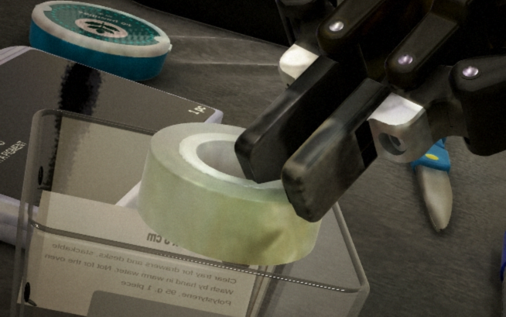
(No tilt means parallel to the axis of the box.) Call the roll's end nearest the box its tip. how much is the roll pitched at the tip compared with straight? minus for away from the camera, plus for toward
-3°

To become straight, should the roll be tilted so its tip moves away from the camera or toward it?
It should be tilted so its tip moves toward the camera.

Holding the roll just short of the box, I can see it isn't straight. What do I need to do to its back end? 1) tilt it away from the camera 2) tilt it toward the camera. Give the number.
1

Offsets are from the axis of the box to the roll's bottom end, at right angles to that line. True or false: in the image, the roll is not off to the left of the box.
True

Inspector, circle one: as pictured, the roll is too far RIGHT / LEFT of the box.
Right

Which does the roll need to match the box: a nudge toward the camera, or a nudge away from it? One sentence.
It needs a nudge away from the camera.
